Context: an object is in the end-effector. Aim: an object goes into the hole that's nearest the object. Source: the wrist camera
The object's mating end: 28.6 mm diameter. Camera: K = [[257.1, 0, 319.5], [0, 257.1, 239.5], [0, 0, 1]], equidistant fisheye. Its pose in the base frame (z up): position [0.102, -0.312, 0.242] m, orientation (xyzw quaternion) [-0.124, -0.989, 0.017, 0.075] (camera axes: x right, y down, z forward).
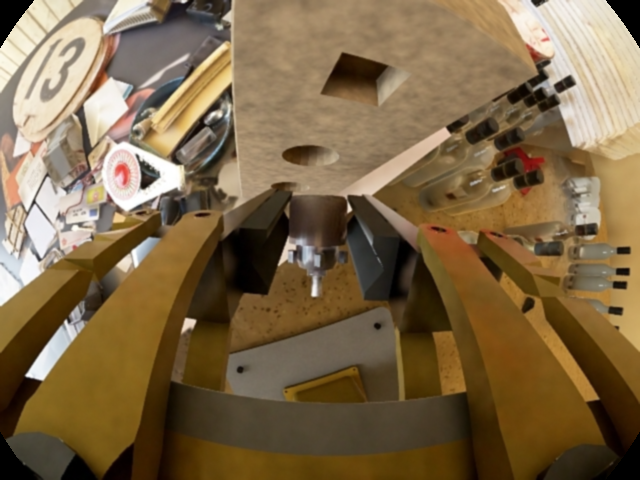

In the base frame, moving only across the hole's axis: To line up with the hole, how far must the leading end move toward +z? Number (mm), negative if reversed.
-1

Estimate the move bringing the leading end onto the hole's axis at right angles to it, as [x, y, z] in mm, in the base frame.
[4.7, -1.3, -1.0]

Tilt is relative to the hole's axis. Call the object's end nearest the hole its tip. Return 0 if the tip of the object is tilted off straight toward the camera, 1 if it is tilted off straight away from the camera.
0

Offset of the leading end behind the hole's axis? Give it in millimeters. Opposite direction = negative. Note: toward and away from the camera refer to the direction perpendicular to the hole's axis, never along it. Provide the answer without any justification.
0

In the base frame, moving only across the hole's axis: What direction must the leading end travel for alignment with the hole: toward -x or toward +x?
+x

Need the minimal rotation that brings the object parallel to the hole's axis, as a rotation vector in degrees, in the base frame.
[9, -3, -1]

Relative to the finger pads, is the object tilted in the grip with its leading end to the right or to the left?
Left

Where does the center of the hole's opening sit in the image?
(310, 156)

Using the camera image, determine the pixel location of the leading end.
(318, 196)

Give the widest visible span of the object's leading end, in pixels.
56 px

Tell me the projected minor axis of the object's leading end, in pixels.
4 px

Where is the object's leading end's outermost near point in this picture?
(319, 194)

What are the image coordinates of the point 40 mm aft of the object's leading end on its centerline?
(316, 275)

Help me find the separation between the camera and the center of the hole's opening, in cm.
13.5 cm

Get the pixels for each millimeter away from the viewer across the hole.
0.7

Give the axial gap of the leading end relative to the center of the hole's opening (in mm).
21 mm

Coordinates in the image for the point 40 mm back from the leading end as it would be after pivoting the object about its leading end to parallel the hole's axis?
(316, 277)

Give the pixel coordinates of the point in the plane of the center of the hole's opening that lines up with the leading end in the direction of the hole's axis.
(319, 156)
